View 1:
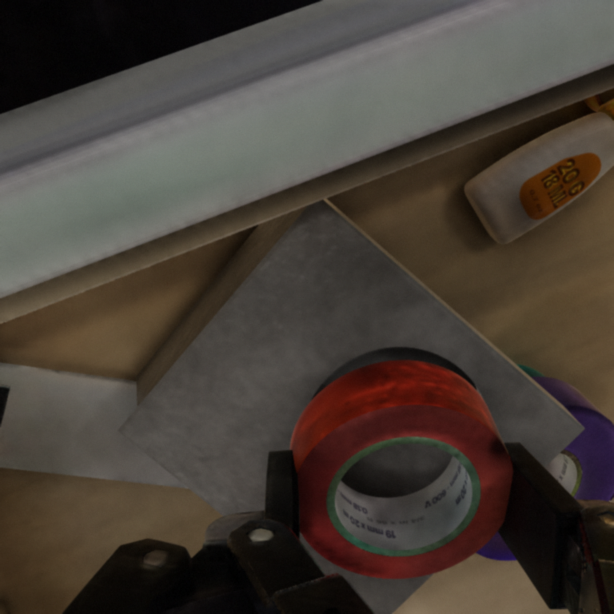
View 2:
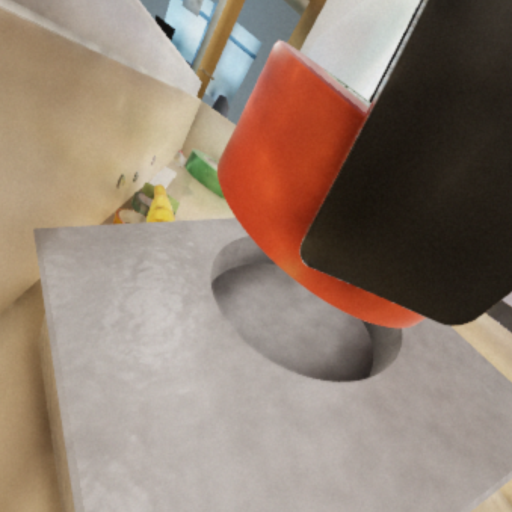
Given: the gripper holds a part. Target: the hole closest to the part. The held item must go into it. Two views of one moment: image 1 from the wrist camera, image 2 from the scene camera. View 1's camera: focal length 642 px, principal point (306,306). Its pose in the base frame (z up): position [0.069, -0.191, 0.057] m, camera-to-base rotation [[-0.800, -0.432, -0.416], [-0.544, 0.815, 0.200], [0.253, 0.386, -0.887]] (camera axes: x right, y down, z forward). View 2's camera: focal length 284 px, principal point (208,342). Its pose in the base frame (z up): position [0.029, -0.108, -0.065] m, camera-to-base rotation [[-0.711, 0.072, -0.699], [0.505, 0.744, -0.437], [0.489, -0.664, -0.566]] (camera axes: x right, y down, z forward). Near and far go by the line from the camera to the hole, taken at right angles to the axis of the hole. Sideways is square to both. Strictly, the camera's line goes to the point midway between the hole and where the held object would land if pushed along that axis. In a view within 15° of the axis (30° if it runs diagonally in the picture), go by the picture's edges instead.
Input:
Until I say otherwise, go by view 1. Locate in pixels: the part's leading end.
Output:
(391,447)
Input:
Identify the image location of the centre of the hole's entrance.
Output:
(395,436)
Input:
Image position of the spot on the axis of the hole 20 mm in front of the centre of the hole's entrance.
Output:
(401,466)
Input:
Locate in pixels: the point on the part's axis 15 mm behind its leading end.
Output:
(402,486)
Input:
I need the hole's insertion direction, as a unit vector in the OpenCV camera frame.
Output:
[0.06, -0.20, 0.98]
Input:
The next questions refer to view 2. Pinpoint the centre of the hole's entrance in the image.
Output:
(306,293)
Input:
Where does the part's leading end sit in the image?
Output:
(324,230)
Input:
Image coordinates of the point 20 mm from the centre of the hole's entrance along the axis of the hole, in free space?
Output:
(349,225)
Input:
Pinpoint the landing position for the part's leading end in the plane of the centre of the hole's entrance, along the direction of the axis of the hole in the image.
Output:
(289,291)
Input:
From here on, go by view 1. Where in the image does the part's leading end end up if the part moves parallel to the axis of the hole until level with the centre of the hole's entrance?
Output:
(387,421)
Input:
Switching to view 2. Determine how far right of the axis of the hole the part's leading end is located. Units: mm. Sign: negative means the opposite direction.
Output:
-4.1
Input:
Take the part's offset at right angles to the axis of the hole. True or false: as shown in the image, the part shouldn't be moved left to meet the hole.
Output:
True
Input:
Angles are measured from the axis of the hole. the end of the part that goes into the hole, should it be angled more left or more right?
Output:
right
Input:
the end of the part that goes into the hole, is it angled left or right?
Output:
left
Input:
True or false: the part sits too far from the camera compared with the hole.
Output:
False
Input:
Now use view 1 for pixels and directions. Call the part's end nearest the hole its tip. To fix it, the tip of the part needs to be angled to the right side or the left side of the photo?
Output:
It needs to be angled to the right side.
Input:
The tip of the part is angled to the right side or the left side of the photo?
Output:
It is angled to the left side.
